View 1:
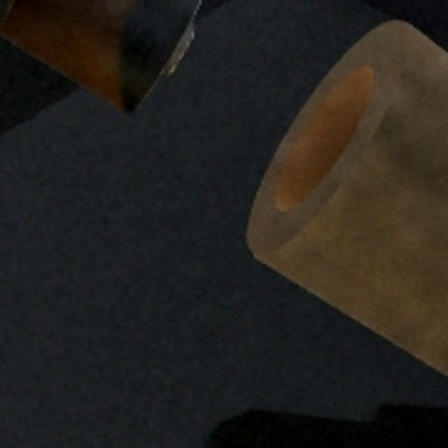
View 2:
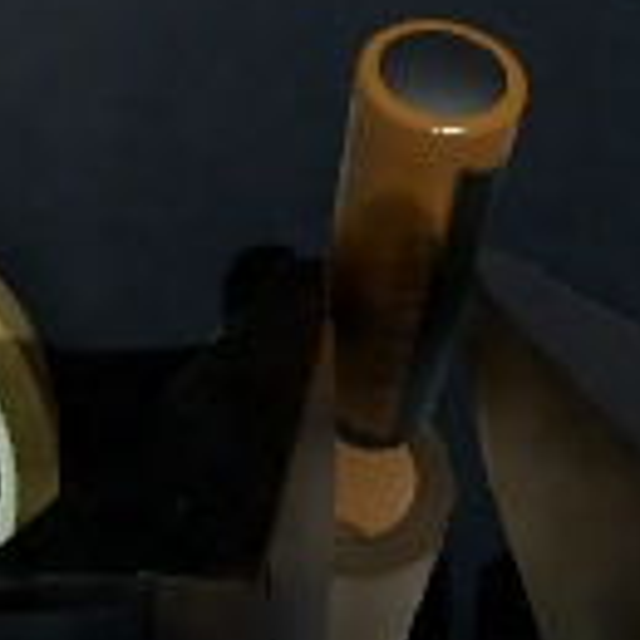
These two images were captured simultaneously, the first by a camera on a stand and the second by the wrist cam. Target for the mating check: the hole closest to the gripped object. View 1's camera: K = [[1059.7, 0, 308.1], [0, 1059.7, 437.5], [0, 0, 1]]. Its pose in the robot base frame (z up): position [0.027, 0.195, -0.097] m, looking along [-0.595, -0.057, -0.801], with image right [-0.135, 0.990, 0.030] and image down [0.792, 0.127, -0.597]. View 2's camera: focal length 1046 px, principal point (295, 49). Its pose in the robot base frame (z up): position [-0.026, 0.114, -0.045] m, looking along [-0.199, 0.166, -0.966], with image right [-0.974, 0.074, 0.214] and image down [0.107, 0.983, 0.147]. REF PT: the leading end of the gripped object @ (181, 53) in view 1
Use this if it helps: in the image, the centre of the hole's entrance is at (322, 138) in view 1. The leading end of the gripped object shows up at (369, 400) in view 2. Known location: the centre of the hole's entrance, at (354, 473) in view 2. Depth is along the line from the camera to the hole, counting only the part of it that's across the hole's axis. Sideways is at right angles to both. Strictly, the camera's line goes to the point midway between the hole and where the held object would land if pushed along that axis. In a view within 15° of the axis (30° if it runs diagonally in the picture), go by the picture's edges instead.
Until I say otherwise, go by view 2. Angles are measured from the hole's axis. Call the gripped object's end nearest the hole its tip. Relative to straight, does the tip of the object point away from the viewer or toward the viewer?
toward

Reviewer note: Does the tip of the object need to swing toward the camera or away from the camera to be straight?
The tip needs to swing 2.3° away from the camera.

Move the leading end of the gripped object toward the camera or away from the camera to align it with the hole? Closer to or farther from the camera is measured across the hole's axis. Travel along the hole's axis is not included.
Toward

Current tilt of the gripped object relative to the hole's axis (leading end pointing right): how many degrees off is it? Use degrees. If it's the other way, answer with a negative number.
-0.3
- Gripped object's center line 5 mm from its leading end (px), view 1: (131, 19)
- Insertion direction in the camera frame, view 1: [0.80, 0.44, 0.40]
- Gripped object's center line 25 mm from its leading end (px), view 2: (399, 263)
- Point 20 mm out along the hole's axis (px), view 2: (371, 389)
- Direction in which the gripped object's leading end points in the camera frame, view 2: [-0.07, 0.76, 0.65]
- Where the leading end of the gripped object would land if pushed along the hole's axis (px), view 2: (356, 460)
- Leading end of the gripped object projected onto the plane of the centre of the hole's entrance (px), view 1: (313, 144)

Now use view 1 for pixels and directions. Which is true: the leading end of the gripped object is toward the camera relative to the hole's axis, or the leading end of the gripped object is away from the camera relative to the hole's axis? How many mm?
Away, 1.5 mm

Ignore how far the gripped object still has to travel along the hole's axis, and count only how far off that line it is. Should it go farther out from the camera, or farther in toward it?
Farther in toward the camera, 1.5 mm.
